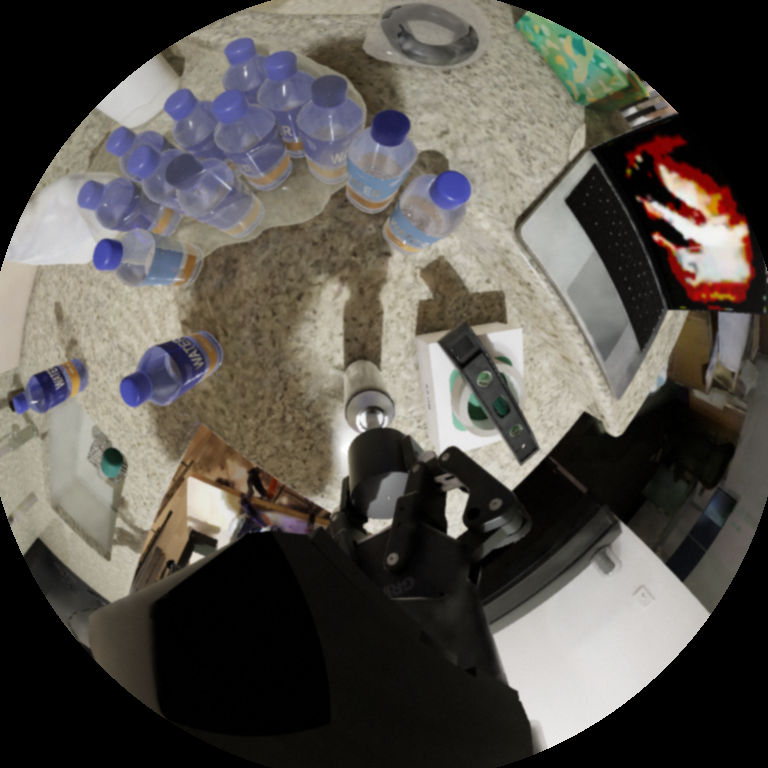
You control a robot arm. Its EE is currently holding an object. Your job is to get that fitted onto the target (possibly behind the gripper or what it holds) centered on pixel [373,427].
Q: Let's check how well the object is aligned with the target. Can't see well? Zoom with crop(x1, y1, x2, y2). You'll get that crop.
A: crop(330, 420, 430, 520)
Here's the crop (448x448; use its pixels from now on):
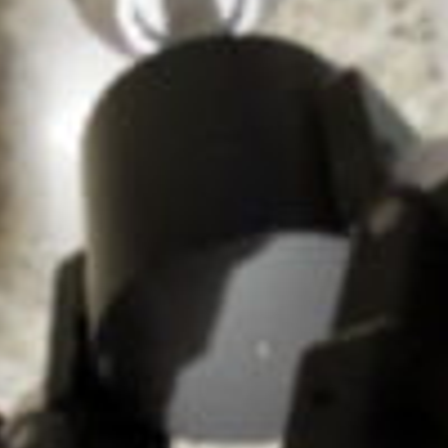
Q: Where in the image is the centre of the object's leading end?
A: (223, 149)
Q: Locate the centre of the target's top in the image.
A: (195, 31)
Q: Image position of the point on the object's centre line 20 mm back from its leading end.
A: (239, 226)
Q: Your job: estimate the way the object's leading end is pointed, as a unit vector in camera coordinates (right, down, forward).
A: [-0.14, -0.44, 0.89]
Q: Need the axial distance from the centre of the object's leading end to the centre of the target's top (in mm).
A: 34 mm
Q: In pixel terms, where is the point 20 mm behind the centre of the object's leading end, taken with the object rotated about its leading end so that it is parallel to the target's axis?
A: (239, 213)
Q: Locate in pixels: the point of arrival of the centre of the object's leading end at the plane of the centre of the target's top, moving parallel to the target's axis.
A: (202, 61)
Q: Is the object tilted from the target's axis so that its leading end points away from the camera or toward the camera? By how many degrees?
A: toward, 8°
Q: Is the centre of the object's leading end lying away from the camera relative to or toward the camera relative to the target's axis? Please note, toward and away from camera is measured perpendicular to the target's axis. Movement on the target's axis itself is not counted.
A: away
